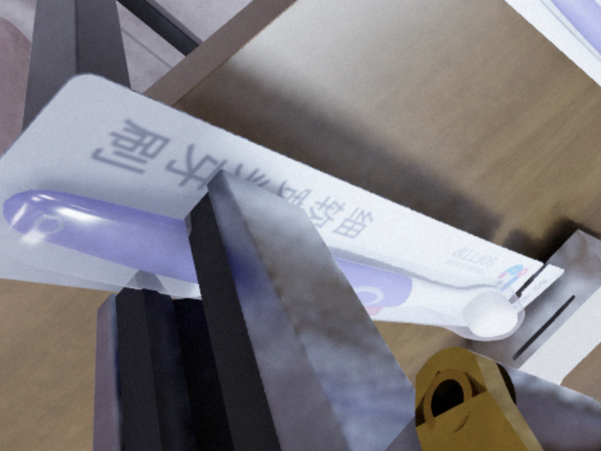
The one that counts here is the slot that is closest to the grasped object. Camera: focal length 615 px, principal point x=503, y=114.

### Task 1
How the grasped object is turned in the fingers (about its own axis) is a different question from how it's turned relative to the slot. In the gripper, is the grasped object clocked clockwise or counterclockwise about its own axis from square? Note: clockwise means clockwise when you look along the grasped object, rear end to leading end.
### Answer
clockwise
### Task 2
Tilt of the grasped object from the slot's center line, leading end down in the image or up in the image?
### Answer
up
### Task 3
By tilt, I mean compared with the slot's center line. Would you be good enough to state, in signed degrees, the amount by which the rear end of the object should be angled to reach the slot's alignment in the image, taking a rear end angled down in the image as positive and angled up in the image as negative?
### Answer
-2°
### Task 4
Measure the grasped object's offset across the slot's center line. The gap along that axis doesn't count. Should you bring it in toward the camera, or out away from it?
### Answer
In toward the camera
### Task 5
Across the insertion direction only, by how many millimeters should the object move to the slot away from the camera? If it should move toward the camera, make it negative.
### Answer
-7 mm
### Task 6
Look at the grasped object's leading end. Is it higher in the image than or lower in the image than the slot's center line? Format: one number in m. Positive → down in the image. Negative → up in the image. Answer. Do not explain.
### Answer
-0.011
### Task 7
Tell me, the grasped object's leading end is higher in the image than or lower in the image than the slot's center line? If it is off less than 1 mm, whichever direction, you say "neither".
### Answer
higher
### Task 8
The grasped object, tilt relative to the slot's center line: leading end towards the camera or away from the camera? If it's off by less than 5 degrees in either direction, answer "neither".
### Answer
away
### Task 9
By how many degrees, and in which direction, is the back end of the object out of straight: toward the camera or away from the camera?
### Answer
15°, toward the camera
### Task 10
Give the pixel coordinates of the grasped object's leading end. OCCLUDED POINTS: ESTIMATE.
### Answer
x=532, y=299
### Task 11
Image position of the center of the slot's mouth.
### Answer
x=543, y=328
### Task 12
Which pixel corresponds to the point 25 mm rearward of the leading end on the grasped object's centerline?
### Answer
x=511, y=293
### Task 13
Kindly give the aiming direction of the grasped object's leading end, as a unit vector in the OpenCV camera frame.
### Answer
[0.42, 0.34, 0.84]
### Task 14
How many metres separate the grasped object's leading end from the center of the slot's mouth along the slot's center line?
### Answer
0.003 m
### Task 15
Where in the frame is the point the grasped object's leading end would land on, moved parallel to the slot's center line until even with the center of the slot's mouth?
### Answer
x=537, y=300
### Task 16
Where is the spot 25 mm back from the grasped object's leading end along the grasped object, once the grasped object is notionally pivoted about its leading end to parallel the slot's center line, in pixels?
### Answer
x=499, y=288
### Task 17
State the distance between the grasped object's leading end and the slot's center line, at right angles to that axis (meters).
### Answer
0.013
